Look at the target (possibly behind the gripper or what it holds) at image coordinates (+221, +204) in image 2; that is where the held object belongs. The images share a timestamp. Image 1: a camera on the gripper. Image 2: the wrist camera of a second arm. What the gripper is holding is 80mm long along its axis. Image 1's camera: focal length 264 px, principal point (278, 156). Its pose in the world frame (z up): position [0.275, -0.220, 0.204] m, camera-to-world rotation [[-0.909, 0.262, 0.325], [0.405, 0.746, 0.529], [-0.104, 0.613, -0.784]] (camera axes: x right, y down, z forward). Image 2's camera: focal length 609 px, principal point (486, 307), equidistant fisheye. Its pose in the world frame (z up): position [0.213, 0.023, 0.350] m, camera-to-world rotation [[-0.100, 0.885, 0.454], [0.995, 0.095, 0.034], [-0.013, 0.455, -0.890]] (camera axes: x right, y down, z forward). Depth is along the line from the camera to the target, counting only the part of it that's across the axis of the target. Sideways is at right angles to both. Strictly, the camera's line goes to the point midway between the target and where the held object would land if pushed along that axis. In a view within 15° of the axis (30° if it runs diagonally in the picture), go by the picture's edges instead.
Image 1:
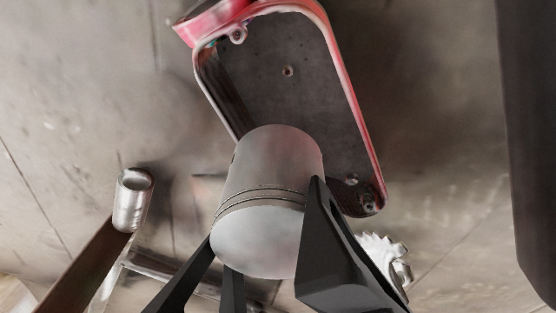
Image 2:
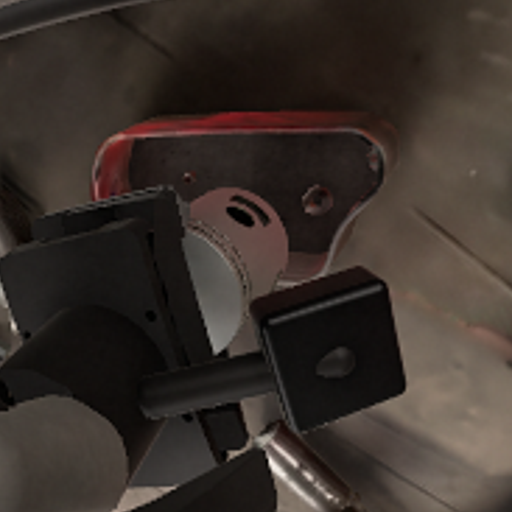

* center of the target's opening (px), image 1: (302, 144)
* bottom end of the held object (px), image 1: (277, 162)
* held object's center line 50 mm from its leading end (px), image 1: (273, 214)
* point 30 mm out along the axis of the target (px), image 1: (300, 171)
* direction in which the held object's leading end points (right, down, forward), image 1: [0.04, -0.61, 0.79]
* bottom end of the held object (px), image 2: (233, 245)
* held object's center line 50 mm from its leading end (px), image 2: (197, 277)
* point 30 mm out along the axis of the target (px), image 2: (198, 223)
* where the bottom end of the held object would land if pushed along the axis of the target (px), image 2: (235, 243)
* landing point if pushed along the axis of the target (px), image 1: (278, 159)

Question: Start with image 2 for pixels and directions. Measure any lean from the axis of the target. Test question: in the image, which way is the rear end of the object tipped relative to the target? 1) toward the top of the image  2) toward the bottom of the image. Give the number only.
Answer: 1

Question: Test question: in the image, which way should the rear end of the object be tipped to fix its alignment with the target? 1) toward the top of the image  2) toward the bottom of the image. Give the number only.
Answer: 2

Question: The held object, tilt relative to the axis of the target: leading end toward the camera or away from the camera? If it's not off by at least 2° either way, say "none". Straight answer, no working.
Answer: away

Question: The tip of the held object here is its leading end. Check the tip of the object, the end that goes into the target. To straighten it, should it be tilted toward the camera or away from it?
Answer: Toward the camera
